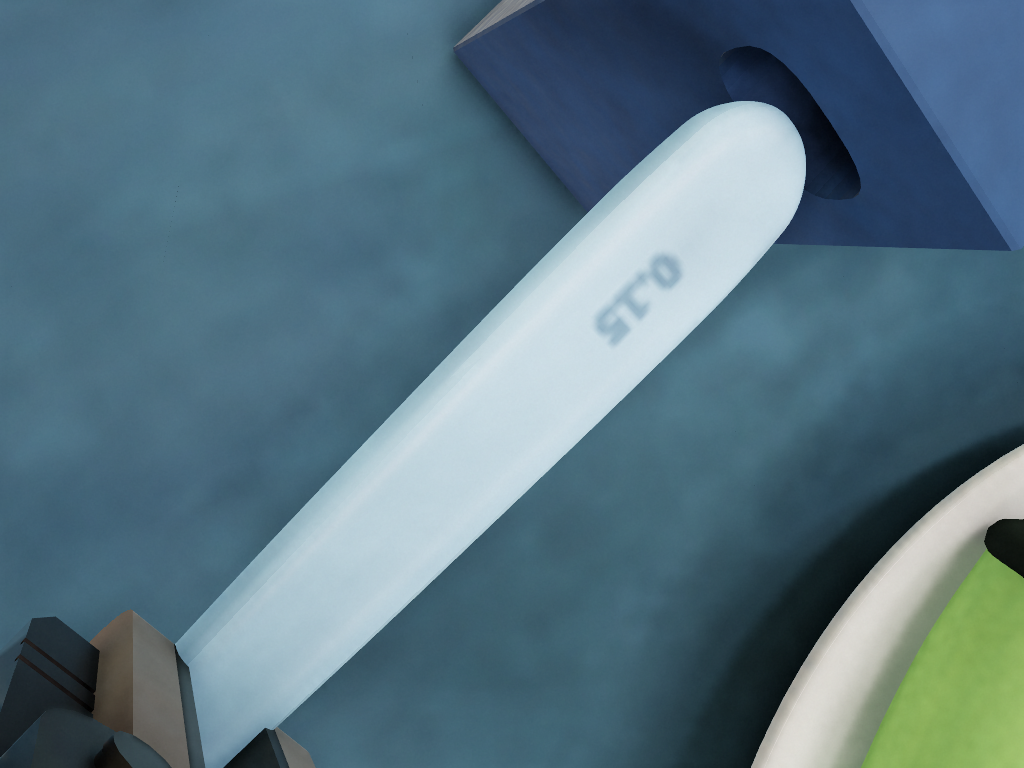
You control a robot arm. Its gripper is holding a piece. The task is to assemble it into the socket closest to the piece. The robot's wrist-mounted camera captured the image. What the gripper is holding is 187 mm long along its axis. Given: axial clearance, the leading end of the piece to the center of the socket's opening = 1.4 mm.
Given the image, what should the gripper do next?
Tilt the piece's back end 3 degrees right and 7 degrees closer to the camera, pivoting on its leading end. Move the piece 3 mm farther from the camera. Then guide it straight in.

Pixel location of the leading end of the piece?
(790, 123)

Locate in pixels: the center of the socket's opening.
(789, 126)

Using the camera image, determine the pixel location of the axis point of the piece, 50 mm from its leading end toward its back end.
(414, 478)

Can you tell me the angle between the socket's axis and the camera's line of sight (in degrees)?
61 degrees

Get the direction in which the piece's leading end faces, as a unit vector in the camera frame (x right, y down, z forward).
[0.73, -0.69, 0.02]

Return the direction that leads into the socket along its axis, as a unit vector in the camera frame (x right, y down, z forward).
[0.68, -0.72, 0.14]

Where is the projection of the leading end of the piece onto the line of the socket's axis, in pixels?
(779, 136)

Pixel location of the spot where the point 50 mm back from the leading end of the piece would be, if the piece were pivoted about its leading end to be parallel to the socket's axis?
(431, 501)
